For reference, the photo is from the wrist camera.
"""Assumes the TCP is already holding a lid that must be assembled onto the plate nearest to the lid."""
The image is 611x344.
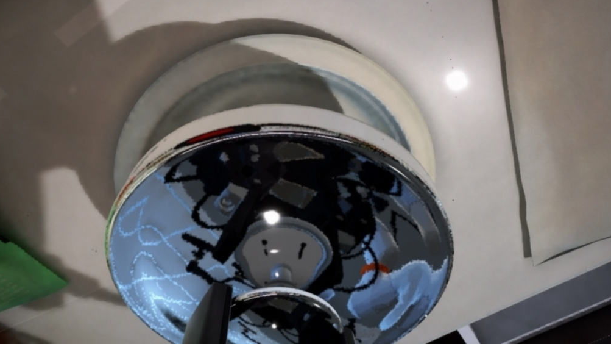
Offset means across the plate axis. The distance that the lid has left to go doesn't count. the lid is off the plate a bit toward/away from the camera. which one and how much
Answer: away, 2.4 mm

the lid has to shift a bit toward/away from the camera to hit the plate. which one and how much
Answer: toward, 2.4 mm

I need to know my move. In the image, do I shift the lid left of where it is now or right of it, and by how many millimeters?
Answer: Left of it, 1.2 mm

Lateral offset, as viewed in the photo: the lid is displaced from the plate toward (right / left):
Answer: Right

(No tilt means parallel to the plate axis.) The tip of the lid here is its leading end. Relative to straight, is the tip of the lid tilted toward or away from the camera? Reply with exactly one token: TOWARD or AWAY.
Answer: TOWARD

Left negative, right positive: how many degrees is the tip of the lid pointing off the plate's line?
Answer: 4°

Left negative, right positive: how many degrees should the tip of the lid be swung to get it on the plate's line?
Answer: -4°
